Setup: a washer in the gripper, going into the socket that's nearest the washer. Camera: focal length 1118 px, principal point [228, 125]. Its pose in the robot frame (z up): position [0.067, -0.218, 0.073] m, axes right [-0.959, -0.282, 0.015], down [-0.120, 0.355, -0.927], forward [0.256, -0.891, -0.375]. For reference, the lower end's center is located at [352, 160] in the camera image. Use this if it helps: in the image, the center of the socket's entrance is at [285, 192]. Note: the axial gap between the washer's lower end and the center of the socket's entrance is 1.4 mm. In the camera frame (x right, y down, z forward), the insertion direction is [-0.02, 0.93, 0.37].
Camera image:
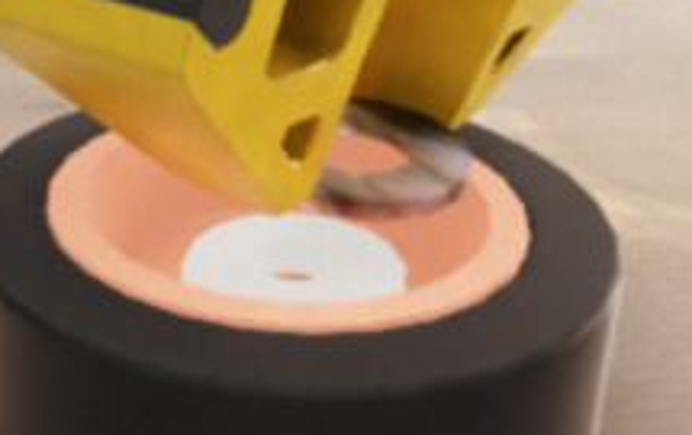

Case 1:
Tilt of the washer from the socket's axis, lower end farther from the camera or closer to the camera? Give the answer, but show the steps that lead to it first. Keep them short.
Lower end at [352, 160]
10 mm back along its center line: [363, 78]
If it were straight, that would be at [358, 76]
The difference has a component of 1.9 px closer to the camera
At about 3.07 px/mm, that's 1.9 / 3.07 = 0.6 mm
Its top leans asin(0.6 / 10) = 3° that way, so its lower end points farther from the camera
Answer: Farther

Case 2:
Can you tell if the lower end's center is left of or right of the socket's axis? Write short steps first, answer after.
Lower end at [352, 160], socket at [285, 192]
Gap along the axis ≈ 1.4 mm
Pushed straight in, it lands at [352, 171]
Its miss has a component of 65.4 px right
Scale that way ≈ 9.13 px/mm
Offset = 65.4 / 9.13 = 7.2 mm
Answer: Right

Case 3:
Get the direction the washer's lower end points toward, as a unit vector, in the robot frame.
[0.07, -0.05, -1.00]

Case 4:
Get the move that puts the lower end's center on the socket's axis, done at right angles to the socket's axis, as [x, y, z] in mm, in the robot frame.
[5.8, 7.7, 0.0]

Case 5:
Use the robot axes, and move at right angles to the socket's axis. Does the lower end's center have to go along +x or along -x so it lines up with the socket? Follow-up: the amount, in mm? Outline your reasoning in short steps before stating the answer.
Move right ≈ -7.2 mm, along [-0.98, -0.19, 0.00]
Move farther from the camera ≈ -6.4 mm, along [0.19, -0.98, 0.00]
x: -7.2 × -0.98 + -6.4 × 0.19 = 5.8 mm
Answer: 5.8 mm +x

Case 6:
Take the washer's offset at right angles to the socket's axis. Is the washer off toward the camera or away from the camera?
away from the camera

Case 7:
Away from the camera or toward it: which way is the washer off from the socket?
away

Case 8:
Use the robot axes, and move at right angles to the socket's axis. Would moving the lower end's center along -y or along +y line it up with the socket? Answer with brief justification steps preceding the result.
Move right ≈ -7.2 mm, along [-0.98, -0.19, 0.00]
Move farther from the camera ≈ -6.4 mm, along [0.19, -0.98, 0.00]
y: -7.2 × -0.19 + -6.4 × -0.98 = 7.6 mm
Answer: +y

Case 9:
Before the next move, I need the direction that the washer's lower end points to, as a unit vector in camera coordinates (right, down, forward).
[-0.07, 0.90, 0.43]
